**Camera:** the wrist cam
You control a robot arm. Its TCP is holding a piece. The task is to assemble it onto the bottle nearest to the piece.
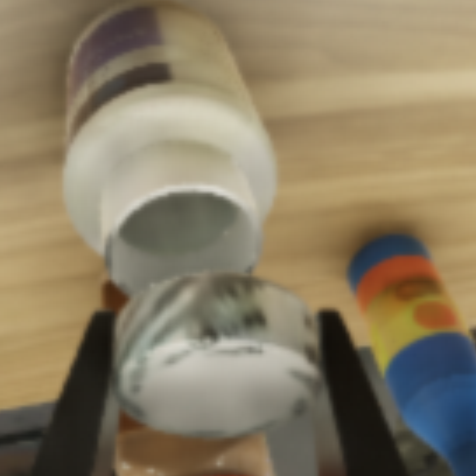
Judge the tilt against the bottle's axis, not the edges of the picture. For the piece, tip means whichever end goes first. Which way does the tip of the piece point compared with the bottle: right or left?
Right
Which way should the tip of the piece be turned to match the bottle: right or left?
Left
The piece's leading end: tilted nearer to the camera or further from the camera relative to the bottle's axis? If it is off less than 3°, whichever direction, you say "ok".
nearer
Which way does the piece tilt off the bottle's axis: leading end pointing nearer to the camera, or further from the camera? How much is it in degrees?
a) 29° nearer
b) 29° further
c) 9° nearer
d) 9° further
c
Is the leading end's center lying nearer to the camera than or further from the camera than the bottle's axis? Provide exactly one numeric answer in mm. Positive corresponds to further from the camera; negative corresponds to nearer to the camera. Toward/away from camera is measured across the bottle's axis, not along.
14.2
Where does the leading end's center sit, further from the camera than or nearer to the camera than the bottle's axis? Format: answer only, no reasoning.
further
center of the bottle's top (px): (185, 251)
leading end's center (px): (215, 325)
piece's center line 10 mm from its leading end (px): (216, 369)
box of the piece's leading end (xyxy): [119, 265, 310, 372]
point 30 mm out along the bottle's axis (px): (209, 372)
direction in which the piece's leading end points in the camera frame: [-0.05, -0.87, 0.50]
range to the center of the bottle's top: 12.9 cm
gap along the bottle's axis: 7.2 mm
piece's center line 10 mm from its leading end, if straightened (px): (223, 363)
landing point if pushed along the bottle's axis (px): (209, 300)
